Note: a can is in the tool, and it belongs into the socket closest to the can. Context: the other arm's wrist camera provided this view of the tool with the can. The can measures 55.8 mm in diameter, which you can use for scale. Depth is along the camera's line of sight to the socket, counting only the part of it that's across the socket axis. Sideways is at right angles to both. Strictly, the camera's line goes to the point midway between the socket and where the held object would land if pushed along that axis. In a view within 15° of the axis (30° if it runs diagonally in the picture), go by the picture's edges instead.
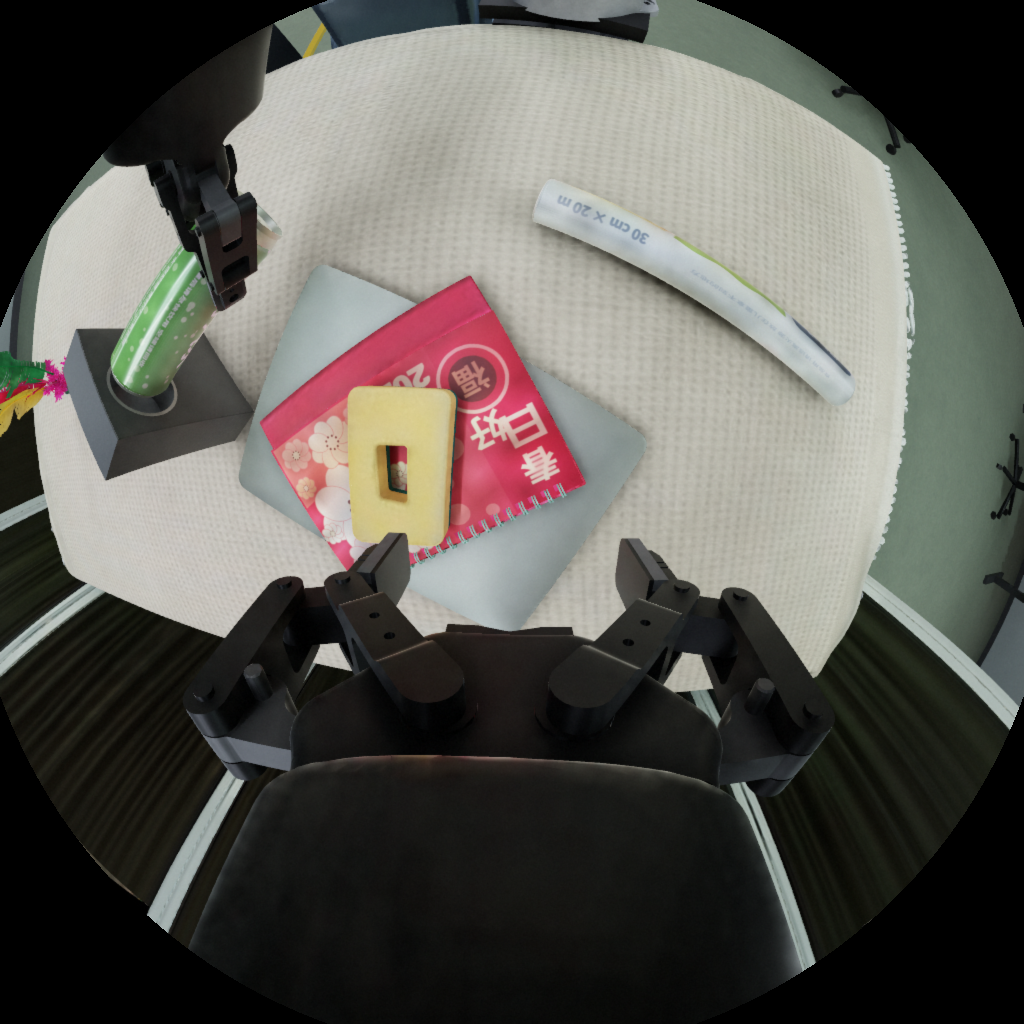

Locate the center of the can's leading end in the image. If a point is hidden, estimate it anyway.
[137, 375]

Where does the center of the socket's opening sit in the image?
[142, 384]

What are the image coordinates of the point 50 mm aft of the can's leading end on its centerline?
[168, 321]

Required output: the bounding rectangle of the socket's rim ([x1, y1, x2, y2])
[110, 359, 174, 413]

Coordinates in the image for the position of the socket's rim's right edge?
[173, 399]

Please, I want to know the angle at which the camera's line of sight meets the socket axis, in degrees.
53.8°

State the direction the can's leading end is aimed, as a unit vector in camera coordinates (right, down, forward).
[-0.80, 0.58, 0.16]

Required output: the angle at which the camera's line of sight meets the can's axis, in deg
56.1°

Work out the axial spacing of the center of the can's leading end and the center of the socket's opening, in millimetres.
2.3 mm

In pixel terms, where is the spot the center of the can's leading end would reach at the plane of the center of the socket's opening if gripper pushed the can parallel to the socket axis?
[136, 378]

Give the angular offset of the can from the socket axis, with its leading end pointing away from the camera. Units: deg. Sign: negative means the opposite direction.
-1.6

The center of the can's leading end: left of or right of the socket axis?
left

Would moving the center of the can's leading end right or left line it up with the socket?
right

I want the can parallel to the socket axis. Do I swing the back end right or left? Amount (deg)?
left, 3.5°

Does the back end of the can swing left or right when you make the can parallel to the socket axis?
left
